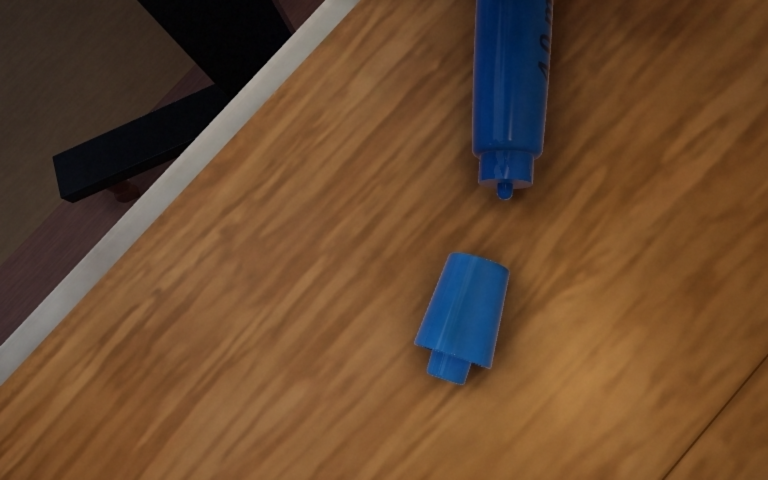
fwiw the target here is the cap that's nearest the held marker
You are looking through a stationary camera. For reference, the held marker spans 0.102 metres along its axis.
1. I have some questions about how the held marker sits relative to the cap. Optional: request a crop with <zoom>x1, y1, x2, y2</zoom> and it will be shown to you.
<zoom>370, 50, 680, 360</zoom>
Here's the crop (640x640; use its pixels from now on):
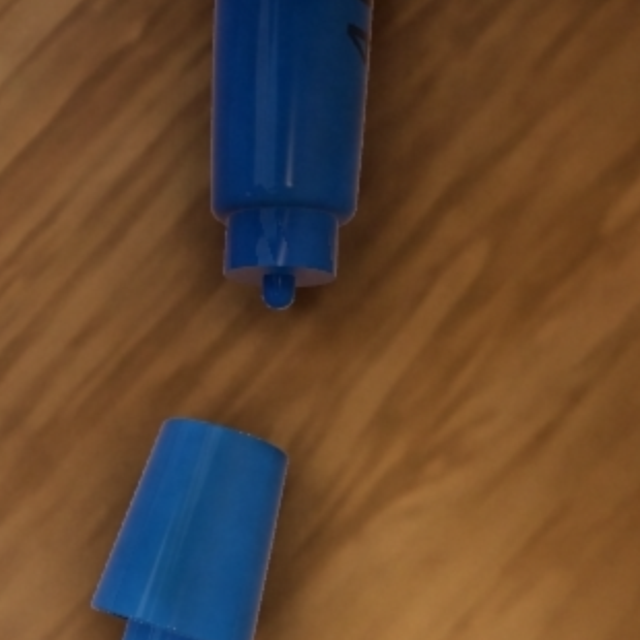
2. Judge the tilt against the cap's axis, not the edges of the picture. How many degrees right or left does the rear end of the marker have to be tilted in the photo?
13° right.
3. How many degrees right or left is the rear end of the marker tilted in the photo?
13° left.
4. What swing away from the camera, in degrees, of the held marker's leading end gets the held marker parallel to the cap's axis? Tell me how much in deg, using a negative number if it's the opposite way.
-7
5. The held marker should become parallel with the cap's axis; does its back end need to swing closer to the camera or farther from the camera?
farther
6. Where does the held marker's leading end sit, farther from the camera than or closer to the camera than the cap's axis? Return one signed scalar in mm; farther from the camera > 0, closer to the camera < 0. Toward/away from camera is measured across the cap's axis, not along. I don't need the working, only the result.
-1.8
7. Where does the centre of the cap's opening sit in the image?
[225, 439]
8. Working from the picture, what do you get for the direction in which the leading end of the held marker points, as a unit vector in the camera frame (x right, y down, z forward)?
[-0.07, 0.99, -0.09]
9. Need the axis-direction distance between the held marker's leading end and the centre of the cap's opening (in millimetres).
15.4 mm
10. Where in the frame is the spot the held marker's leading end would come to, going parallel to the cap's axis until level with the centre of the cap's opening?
[239, 440]
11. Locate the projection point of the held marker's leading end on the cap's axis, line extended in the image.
[264, 310]
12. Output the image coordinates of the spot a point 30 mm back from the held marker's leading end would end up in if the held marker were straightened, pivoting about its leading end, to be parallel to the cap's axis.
[348, 70]
